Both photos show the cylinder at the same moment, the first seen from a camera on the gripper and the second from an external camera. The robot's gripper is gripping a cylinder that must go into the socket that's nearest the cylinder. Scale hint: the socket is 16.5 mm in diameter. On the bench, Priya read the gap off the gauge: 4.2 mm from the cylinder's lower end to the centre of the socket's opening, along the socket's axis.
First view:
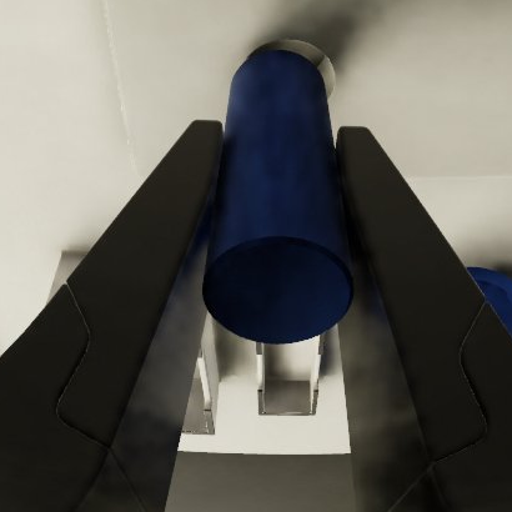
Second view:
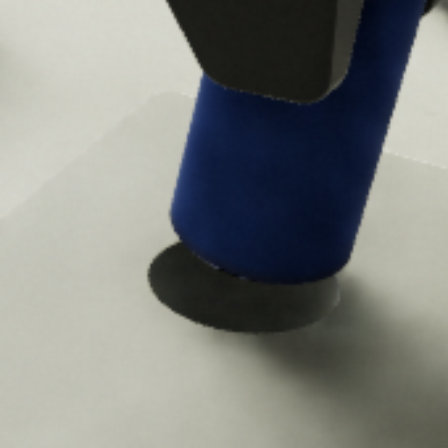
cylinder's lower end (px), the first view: (277, 92)
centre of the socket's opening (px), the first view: (287, 81)
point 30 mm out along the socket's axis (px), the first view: (289, 199)
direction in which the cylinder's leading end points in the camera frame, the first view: [0.07, -0.48, 0.88]
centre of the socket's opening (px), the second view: (243, 280)
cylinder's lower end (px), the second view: (259, 233)
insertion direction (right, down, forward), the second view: [-0.05, 0.86, 0.50]
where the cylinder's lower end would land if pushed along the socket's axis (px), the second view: (255, 273)
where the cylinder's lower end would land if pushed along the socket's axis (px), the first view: (277, 79)
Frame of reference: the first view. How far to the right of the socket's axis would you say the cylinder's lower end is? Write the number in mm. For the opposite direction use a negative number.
-1.7
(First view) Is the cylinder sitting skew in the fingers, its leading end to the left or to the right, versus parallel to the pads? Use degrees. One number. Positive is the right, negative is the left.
-1
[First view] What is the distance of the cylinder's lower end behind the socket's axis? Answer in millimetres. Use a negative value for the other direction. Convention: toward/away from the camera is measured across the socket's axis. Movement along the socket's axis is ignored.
-0.4
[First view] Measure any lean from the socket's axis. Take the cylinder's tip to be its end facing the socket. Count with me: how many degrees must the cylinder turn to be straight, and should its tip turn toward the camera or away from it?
8 degrees, toward the camera.
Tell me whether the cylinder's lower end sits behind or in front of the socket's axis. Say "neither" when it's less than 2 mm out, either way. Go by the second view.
neither
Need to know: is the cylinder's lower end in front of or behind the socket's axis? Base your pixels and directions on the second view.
behind
